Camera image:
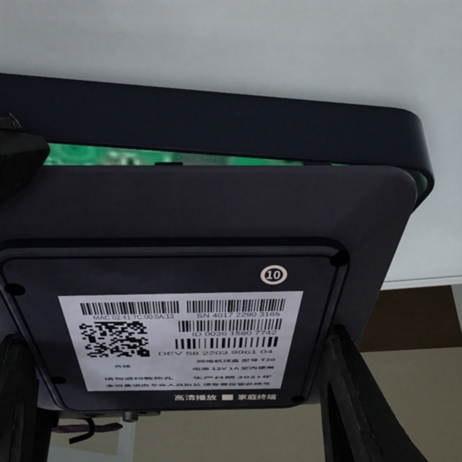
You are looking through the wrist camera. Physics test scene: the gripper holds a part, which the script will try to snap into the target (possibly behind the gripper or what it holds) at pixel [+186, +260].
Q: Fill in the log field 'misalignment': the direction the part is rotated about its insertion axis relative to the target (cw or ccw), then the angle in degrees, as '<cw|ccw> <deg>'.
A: ccw 5.3
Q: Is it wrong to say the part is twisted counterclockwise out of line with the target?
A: No
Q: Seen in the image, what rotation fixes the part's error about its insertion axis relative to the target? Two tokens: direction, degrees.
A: clockwise 5.3
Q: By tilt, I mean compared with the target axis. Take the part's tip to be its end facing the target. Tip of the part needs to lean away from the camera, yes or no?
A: No
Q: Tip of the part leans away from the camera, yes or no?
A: Yes
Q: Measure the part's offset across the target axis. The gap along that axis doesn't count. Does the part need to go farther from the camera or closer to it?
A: Farther from the camera, by 1.5 mm.
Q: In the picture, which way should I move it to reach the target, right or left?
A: right
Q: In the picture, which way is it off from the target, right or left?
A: left
